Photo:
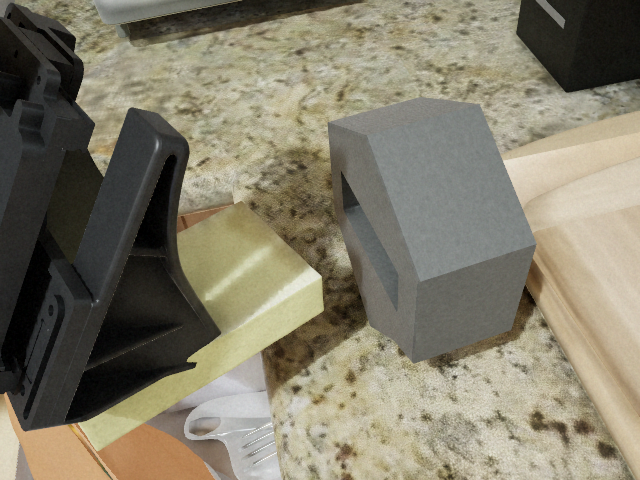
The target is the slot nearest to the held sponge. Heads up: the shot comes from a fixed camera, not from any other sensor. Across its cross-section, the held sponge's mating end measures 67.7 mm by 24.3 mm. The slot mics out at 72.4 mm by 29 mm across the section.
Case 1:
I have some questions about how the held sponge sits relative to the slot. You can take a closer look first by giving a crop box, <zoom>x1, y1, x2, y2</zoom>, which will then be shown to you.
<zoom>170, 110, 480, 420</zoom>
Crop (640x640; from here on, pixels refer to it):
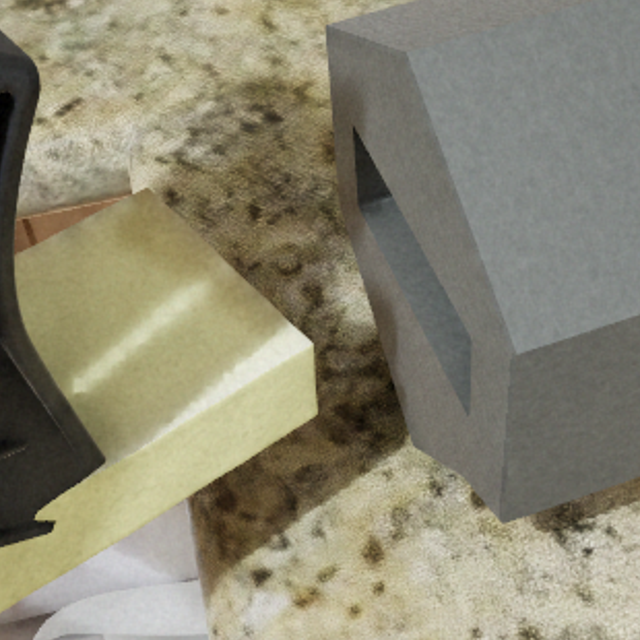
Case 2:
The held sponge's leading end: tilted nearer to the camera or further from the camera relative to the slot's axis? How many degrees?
15° further
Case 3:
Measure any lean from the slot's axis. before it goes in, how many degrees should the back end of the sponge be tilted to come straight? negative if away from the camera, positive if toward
-15°
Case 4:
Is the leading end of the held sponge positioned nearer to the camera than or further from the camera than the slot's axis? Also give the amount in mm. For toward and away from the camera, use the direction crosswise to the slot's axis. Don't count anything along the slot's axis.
7 mm further
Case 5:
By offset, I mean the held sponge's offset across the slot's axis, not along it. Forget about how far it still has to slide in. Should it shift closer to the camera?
Yes
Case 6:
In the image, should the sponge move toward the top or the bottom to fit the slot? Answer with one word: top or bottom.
bottom
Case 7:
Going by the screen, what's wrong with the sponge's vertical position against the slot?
It's high
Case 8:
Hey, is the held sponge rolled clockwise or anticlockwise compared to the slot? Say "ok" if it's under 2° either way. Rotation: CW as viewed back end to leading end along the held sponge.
anticlockwise
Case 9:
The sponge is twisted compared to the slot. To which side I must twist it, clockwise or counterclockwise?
Clockwise
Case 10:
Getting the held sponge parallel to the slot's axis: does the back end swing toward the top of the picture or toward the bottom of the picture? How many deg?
12° up
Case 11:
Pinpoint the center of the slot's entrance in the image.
(408,265)
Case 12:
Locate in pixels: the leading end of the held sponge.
(230,295)
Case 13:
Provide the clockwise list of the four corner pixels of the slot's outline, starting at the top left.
(352,123), (472,340), (469,419), (358,206)
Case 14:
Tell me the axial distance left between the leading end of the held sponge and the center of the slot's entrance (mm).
41
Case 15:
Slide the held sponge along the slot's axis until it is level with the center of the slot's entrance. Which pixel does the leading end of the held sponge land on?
(395,245)
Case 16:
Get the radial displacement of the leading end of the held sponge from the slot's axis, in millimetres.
9
